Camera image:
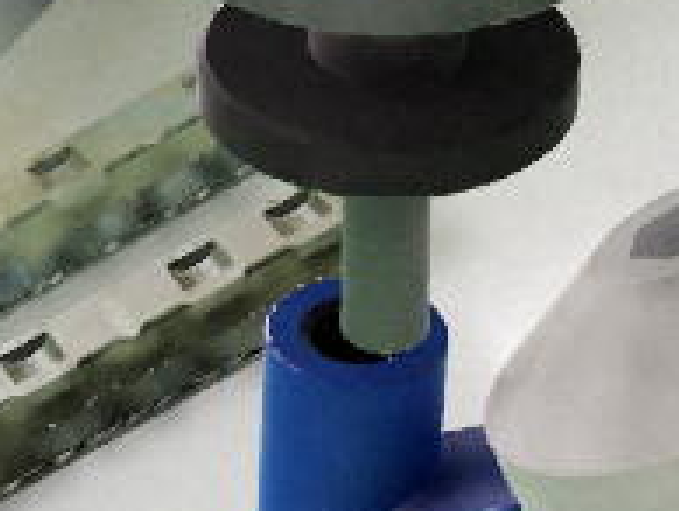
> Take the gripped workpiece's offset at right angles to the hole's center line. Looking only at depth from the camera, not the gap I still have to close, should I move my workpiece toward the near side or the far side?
Toward the far side.
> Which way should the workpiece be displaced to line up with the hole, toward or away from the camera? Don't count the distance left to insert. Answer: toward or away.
away
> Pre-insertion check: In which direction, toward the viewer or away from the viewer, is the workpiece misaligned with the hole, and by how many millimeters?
Toward the viewer, 4.7 mm
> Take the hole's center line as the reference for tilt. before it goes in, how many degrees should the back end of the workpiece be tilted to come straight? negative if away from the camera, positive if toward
+1.9°
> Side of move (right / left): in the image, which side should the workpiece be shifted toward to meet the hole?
Left
